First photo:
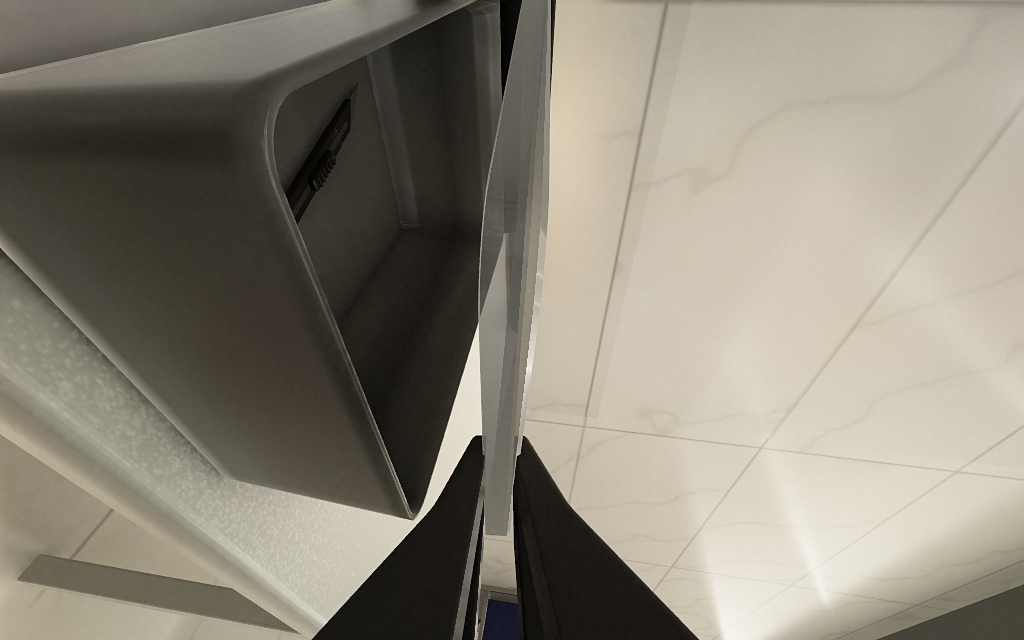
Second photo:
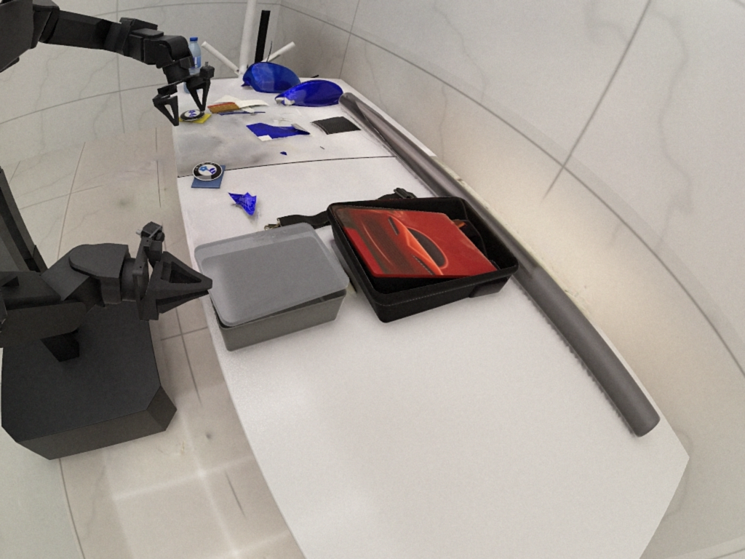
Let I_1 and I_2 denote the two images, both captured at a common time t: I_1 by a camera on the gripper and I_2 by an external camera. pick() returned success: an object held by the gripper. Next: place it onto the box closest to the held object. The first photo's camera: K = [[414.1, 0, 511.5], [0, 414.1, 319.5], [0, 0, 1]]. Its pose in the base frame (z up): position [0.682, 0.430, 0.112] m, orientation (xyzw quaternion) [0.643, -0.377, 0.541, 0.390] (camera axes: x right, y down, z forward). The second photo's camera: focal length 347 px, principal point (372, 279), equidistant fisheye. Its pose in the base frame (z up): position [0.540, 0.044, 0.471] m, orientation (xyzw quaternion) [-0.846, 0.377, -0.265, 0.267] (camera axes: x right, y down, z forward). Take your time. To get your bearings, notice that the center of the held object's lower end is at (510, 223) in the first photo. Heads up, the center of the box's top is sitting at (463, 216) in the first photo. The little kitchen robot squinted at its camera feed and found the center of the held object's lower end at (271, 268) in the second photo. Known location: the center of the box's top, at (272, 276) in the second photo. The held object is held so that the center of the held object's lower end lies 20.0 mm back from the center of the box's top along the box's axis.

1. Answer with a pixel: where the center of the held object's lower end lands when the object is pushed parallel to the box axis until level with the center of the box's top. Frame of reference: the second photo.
(270, 277)
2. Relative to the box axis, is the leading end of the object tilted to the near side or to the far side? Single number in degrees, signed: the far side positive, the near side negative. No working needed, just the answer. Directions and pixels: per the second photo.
+1
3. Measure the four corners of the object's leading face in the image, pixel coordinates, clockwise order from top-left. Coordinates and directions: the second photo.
(191, 250), (307, 224), (351, 286), (224, 329)
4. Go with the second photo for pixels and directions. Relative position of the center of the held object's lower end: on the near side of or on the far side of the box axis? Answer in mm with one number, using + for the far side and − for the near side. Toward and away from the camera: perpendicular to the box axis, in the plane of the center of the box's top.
-1.4
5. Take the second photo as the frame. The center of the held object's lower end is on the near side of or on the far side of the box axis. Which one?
Near side
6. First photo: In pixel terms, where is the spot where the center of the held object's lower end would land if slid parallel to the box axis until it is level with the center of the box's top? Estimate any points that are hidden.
(462, 220)
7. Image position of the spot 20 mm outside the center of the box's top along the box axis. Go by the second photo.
(272, 267)
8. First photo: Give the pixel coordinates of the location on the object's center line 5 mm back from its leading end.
(523, 224)
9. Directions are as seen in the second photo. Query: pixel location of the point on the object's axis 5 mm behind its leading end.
(271, 266)
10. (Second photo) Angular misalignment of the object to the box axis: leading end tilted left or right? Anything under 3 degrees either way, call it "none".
Left
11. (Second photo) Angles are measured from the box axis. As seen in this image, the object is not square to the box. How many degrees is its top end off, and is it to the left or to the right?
6 degrees, to the right
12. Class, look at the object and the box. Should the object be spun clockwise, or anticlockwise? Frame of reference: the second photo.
clockwise
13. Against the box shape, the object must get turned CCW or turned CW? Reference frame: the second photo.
CW
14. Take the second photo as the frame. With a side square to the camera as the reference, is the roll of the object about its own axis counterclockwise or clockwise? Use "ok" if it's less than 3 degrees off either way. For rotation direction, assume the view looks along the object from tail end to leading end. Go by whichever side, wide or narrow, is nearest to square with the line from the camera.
Counterclockwise
